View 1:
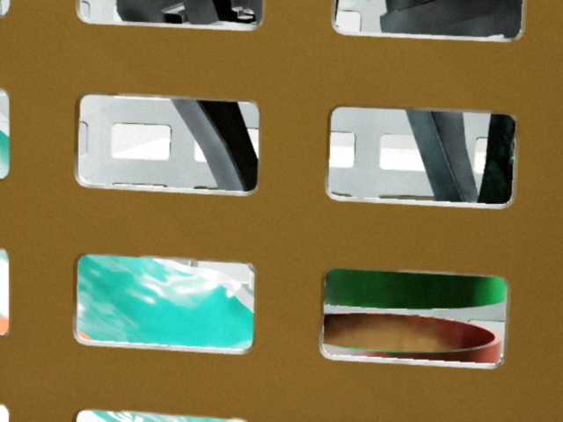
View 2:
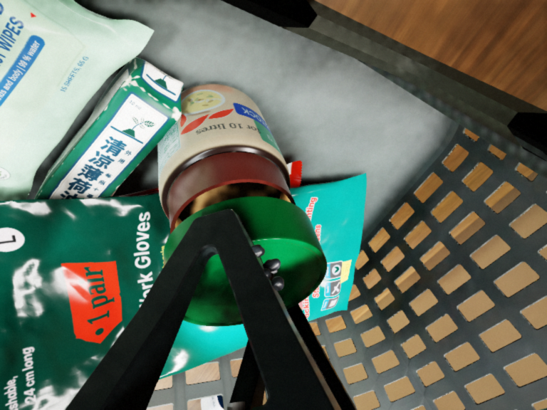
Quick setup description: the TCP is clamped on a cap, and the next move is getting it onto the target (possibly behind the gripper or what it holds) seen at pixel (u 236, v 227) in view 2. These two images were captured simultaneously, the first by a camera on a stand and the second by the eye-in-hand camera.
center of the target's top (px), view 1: (388, 330)
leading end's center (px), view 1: (377, 291)
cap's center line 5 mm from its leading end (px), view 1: (378, 272)
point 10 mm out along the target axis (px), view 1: (389, 293)
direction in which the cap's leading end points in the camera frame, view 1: [-0.03, 1.00, 0.08]
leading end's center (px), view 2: (242, 249)
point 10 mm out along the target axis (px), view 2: (241, 244)
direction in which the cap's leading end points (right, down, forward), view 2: [-0.25, -0.71, 0.66]
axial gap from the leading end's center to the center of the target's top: 10.6 mm
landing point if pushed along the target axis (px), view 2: (237, 231)
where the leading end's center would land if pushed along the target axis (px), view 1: (376, 331)

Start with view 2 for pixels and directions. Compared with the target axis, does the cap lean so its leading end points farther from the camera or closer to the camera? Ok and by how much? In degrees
0°

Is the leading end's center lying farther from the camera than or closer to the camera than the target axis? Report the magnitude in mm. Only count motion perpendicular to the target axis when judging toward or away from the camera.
3.5 mm farther

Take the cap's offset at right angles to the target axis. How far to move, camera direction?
3.5 mm toward the camera.

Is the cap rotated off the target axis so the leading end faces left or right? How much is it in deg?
1° right

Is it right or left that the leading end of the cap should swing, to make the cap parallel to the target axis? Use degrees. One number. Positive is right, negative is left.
-1
